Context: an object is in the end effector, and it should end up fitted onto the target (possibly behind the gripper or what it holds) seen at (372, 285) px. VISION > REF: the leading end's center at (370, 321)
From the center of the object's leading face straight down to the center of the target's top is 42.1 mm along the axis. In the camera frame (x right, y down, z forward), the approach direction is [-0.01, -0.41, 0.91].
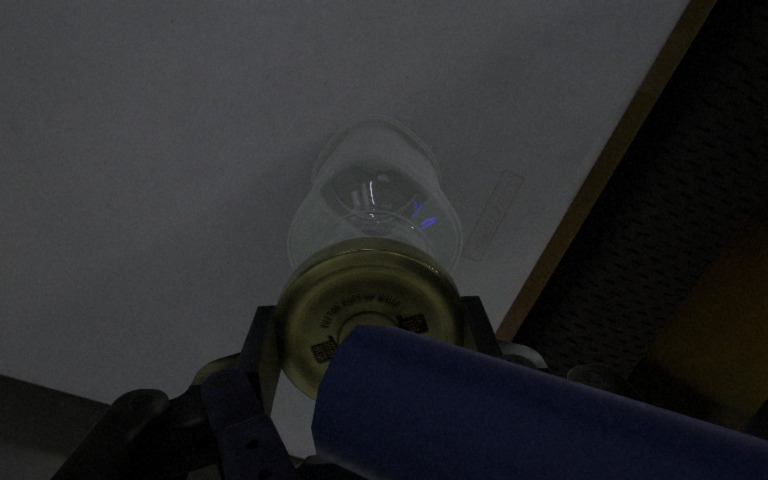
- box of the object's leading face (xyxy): [276, 235, 462, 395]
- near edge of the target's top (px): (373, 225)
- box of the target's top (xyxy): [307, 226, 437, 339]
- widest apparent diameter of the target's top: 130 px
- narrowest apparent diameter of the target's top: 113 px
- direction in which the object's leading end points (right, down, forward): [-0.03, -0.39, 0.92]
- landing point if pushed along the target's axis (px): (371, 266)
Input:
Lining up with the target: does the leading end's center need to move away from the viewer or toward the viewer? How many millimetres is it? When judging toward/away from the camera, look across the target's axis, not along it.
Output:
away, 9.4 mm
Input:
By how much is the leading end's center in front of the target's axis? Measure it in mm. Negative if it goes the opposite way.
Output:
+9.4
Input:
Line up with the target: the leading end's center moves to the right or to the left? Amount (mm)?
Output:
right, 0.6 mm
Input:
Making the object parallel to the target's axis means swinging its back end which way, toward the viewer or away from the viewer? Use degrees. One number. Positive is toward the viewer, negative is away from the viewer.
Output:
-1
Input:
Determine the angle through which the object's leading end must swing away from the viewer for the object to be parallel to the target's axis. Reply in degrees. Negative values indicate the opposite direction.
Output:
-1
